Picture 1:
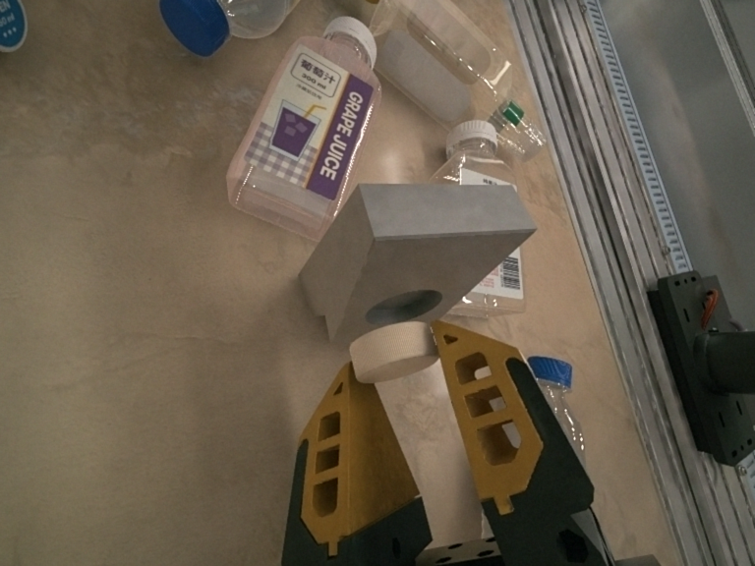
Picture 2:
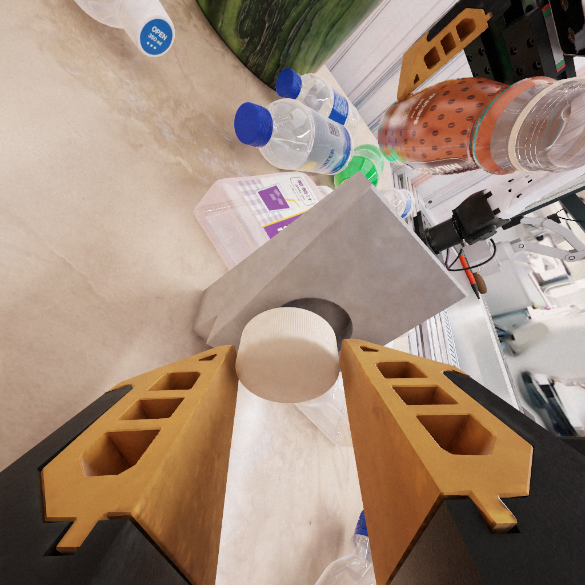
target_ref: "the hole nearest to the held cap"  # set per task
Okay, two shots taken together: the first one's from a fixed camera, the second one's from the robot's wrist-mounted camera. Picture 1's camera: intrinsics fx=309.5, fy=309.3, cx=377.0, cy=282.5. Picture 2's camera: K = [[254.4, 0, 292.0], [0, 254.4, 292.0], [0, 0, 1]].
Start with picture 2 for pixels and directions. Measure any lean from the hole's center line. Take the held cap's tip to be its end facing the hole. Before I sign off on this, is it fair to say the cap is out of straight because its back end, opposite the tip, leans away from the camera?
No
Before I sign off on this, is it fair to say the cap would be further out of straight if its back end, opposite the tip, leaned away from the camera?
No
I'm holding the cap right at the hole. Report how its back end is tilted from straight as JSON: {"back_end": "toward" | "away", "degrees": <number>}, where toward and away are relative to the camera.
{"back_end": "toward", "degrees": 2}
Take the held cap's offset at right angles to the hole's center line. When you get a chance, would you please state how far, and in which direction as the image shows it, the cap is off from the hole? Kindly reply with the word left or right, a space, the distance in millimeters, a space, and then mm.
left 8.4 mm
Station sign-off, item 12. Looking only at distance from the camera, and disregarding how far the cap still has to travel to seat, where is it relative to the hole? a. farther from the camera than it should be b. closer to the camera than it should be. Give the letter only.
b
